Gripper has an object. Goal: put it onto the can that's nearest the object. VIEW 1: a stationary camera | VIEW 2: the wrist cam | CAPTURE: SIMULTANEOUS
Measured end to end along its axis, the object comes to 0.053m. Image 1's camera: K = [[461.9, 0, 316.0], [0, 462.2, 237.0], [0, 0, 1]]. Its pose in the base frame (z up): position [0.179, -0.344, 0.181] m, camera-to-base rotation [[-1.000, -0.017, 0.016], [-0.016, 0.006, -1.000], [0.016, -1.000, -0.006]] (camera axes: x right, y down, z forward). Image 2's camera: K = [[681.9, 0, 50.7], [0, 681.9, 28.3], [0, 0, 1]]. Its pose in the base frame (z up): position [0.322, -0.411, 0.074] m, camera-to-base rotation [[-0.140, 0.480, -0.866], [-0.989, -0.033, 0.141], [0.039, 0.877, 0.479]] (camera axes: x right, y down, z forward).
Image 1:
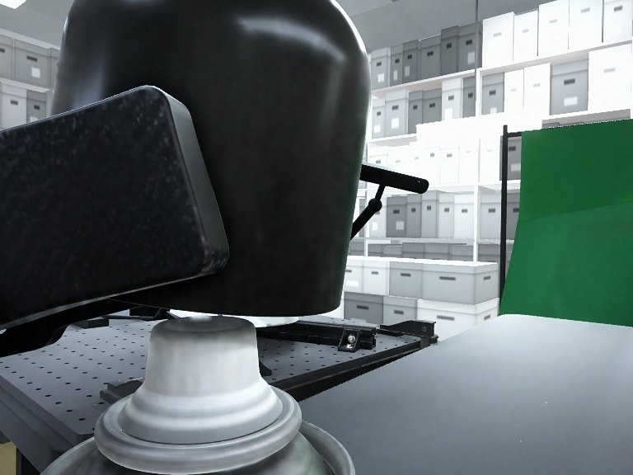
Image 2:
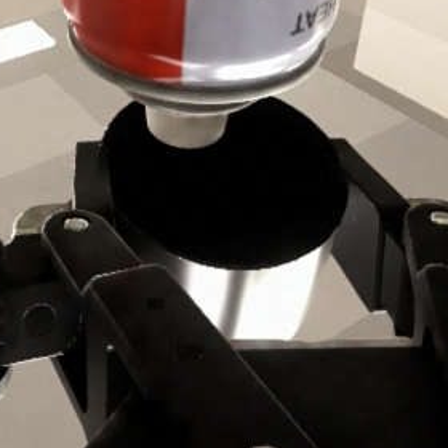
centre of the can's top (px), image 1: (205, 323)
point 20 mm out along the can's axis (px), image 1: (206, 201)
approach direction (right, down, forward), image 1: [-0.02, 1.00, 0.01]
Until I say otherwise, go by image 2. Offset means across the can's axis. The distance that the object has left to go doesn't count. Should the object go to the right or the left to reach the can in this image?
The left
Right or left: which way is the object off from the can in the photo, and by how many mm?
Right, 7.8 mm
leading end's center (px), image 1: (196, 280)
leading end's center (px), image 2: (219, 161)
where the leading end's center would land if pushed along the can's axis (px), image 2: (221, 138)
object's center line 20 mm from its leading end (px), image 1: (213, 170)
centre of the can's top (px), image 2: (185, 126)
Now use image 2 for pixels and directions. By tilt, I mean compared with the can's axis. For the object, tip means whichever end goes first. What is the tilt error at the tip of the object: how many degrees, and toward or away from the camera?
8° toward the camera
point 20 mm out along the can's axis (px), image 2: (180, 195)
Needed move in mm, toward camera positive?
-2.9 mm
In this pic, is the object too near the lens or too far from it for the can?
Too near
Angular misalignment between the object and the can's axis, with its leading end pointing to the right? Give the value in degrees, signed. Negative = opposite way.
+2
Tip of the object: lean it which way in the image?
Left
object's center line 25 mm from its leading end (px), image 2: (208, 232)
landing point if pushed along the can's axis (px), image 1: (195, 314)
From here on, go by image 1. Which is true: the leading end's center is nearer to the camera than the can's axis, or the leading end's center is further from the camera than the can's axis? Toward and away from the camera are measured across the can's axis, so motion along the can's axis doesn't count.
further
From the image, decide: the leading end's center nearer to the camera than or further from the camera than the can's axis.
further
